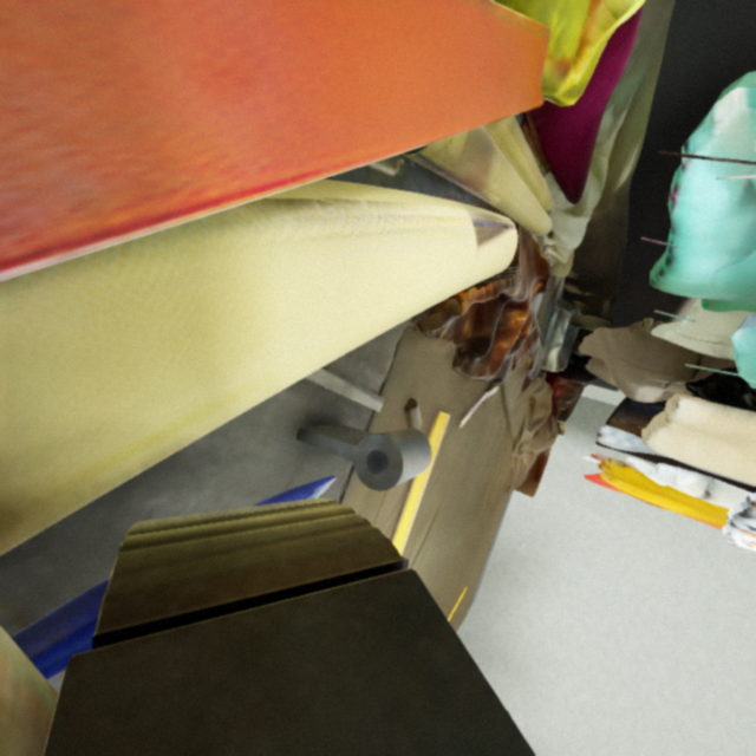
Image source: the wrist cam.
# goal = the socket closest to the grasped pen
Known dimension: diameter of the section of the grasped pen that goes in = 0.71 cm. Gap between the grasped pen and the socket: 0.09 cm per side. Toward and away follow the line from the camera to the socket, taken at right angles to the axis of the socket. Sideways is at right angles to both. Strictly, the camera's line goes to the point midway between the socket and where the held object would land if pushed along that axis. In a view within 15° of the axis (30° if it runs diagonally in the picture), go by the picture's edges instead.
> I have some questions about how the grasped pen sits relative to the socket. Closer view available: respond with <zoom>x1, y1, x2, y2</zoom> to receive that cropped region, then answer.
<zoom>280, 410, 420, 550</zoom>
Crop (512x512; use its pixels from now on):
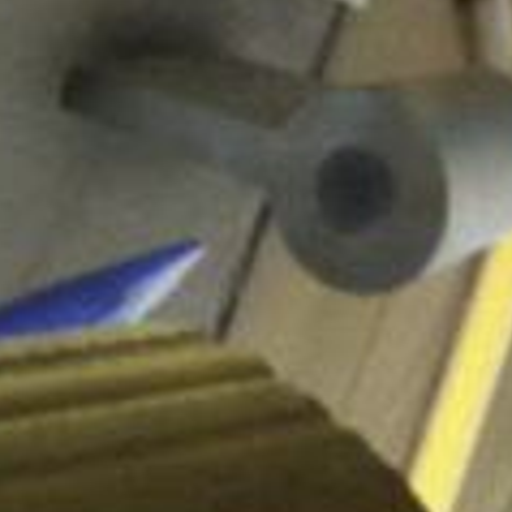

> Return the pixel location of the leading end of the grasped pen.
(198, 246)

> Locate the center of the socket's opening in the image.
(354, 190)

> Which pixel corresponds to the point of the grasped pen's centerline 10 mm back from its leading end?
(114, 296)

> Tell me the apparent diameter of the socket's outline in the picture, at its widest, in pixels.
93 px

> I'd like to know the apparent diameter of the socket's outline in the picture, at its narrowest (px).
79 px

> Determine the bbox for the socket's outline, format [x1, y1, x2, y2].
[315, 145, 395, 237]

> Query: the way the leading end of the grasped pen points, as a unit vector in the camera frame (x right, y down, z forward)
[0.52, -0.14, 0.84]

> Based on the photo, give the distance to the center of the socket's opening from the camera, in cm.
13.8 cm

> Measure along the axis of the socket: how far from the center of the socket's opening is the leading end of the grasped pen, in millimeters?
27.3 mm

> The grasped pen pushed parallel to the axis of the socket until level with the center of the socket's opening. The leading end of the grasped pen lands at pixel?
(353, 194)

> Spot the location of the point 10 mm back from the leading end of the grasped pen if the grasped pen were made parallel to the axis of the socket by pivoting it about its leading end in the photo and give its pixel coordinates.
(122, 272)

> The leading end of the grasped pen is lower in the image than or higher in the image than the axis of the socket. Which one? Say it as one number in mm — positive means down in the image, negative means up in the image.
0.3

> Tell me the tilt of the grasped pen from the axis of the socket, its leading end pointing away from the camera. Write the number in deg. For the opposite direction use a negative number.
-8

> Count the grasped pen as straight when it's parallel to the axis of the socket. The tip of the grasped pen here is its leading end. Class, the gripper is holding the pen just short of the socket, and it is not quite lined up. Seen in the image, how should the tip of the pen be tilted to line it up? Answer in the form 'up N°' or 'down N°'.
down 8°

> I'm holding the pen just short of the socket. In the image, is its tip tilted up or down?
Up

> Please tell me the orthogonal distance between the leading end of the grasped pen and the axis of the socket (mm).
0.4 mm
